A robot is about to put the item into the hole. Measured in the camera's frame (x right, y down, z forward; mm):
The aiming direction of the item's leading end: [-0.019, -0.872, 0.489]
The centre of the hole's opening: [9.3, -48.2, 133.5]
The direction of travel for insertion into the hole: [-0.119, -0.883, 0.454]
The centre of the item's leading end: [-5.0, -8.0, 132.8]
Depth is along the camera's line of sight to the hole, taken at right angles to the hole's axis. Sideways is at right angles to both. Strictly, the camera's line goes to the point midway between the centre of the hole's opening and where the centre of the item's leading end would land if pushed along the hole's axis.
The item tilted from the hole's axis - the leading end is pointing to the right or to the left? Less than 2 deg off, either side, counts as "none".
Right
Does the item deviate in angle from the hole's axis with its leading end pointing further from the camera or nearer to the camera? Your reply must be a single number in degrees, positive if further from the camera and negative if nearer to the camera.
3
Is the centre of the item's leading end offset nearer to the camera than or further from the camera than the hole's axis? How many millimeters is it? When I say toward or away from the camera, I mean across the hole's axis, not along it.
Further, 15.4 mm
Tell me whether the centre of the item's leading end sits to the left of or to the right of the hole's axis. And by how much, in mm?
Left, 20.4 mm
